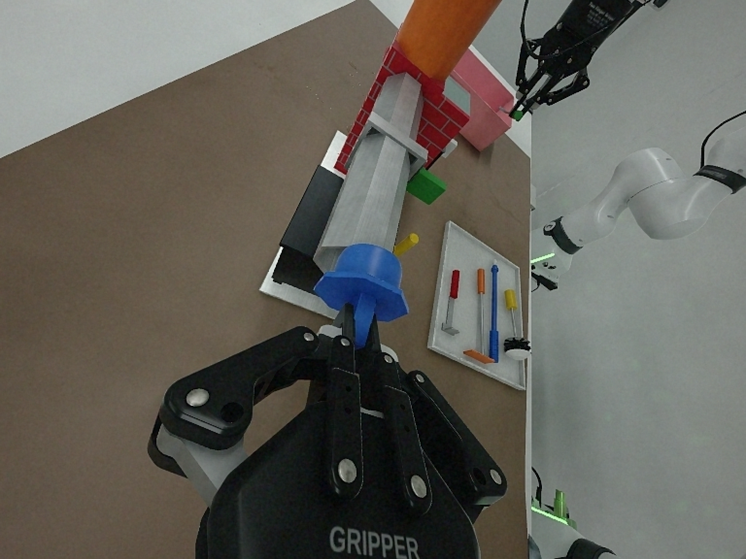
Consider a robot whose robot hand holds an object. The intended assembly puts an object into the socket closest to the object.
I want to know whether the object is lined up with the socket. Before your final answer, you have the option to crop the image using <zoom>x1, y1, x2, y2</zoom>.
<zoom>270, 170, 500, 400</zoom>
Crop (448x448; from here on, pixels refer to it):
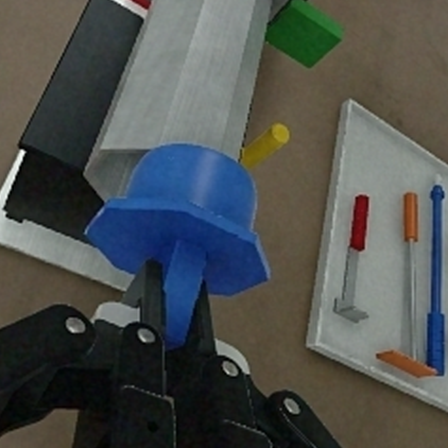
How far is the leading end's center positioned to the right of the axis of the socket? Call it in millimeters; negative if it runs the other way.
+14.8
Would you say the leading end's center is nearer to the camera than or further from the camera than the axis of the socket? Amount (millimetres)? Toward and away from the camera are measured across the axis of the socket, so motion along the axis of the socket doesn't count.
18.9 mm nearer
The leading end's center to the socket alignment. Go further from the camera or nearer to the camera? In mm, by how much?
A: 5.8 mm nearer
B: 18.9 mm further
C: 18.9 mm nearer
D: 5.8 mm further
B
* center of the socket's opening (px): (155, 192)
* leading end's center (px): (196, 181)
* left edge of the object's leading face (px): (139, 164)
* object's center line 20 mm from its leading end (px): (184, 226)
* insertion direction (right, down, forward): [0.21, -0.85, 0.48]
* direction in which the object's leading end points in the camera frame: [0.22, -0.84, 0.50]
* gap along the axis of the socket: 1.2 mm
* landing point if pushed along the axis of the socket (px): (197, 179)
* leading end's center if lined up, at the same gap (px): (154, 195)
